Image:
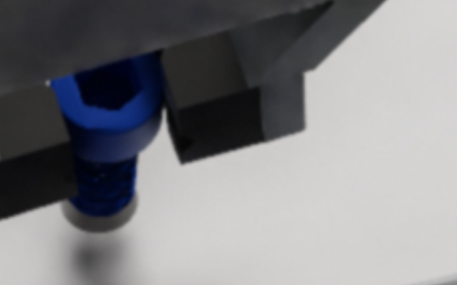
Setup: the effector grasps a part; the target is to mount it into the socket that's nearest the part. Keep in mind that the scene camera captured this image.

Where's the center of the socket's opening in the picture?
(98, 200)

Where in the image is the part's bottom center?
(100, 186)

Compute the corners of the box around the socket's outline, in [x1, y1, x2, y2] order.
[60, 169, 137, 231]

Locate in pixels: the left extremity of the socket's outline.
(60, 202)

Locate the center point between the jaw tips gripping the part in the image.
(111, 132)

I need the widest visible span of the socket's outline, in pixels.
77 px

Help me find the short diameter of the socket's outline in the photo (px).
62 px

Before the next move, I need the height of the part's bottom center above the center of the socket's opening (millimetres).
4.9 mm

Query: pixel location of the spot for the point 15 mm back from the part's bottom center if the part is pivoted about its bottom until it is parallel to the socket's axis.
(96, 108)

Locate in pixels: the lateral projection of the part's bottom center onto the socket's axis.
(97, 175)

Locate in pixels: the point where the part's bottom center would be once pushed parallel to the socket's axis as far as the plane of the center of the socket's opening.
(101, 211)

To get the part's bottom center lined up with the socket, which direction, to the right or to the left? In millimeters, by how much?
left, 0.2 mm

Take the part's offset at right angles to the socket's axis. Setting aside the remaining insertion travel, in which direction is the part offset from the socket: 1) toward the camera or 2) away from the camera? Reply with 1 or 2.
1

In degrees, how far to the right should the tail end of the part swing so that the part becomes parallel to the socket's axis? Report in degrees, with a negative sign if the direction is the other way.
-3

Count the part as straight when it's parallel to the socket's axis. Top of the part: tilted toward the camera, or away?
Toward

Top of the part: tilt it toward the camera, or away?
Away

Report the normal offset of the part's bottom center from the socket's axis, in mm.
1.6 mm
